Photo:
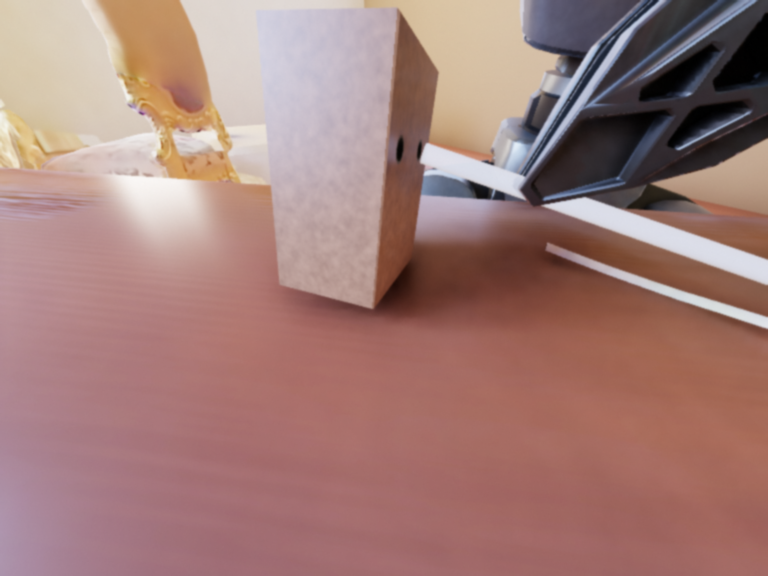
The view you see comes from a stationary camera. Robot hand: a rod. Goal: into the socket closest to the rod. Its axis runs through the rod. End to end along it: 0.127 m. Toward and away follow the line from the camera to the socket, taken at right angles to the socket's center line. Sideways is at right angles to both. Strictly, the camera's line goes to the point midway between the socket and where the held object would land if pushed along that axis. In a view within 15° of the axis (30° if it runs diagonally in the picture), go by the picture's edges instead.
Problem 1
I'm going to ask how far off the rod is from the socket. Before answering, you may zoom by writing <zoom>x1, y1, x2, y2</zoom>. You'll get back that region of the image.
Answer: <zoom>380, 100, 540, 260</zoom>
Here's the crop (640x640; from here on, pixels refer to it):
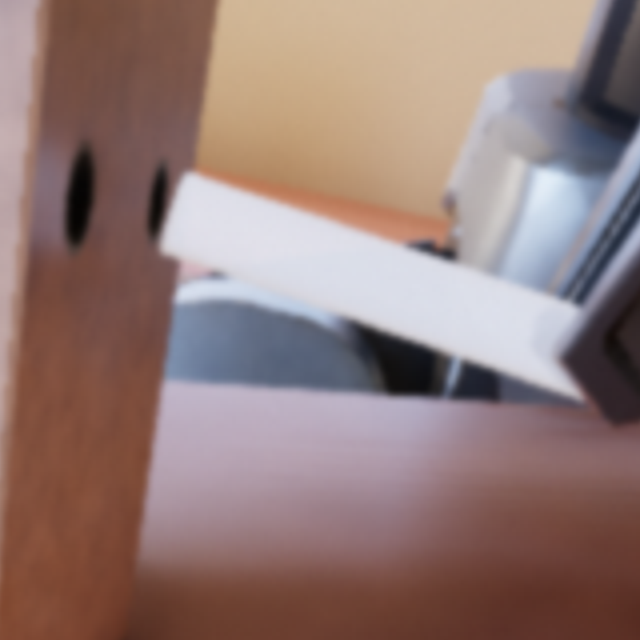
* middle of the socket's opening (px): [80, 199]
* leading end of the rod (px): [175, 212]
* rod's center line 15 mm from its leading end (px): [383, 284]
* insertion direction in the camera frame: [-0.94, -0.22, 0.25]
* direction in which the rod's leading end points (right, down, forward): [-0.92, -0.37, 0.11]
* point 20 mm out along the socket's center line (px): [371, 231]
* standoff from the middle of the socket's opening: 6.8 mm
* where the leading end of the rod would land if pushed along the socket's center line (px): [80, 202]

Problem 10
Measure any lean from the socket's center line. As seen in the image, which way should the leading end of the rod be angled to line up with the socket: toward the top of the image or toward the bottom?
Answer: bottom

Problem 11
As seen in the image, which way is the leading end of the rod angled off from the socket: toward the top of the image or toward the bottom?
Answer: top
